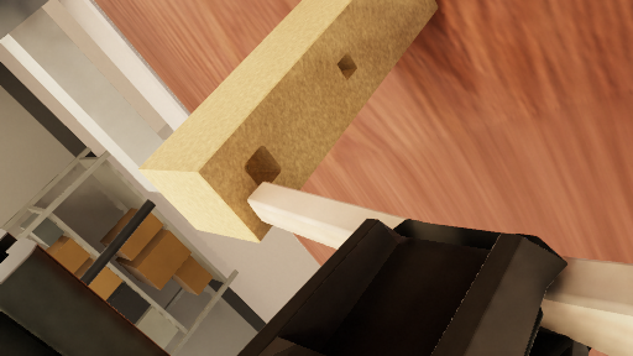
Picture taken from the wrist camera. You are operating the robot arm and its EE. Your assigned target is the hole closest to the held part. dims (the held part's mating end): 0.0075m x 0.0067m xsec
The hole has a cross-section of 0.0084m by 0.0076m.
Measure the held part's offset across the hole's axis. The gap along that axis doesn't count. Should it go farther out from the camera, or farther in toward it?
Farther out from the camera, 1.0 mm.
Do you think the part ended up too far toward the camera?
Yes
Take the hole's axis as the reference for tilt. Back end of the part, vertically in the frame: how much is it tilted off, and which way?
7°, down
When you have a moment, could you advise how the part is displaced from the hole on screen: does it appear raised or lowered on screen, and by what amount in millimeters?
Lowered, 7.4 mm
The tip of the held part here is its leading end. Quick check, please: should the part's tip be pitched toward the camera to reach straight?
Yes
